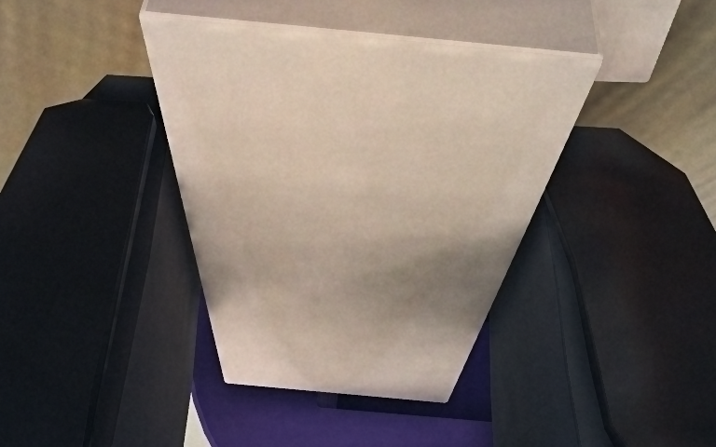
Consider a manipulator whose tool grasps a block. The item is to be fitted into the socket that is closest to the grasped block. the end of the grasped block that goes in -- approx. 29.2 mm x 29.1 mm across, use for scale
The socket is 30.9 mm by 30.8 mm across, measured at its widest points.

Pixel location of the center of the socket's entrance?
(435, 312)

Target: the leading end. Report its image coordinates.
(344, 295)

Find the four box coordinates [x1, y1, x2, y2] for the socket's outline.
[315, 217, 548, 426]

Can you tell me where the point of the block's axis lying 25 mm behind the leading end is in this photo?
(355, 192)

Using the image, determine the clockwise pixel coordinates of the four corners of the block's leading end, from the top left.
(255, 200), (449, 218), (448, 404), (223, 384)

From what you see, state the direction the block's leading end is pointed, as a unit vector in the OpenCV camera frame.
[-0.06, 0.54, 0.84]

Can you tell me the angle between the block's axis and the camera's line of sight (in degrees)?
28

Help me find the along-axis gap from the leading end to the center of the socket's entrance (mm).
4

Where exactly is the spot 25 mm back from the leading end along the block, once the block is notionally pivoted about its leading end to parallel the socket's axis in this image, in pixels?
(337, 191)

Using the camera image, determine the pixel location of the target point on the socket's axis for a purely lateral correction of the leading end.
(437, 298)

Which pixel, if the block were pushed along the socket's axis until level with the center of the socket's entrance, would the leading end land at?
(346, 309)

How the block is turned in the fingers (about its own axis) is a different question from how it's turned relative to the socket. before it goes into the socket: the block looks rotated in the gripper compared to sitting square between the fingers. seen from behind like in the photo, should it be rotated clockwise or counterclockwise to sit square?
counterclockwise

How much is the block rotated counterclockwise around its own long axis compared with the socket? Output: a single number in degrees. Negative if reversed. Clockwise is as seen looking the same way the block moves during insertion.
1

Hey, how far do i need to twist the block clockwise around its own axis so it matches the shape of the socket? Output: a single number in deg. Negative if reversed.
1

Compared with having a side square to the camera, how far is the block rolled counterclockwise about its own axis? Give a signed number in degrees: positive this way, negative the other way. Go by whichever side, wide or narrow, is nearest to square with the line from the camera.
0

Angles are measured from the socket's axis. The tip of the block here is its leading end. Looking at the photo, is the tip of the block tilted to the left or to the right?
To the left.
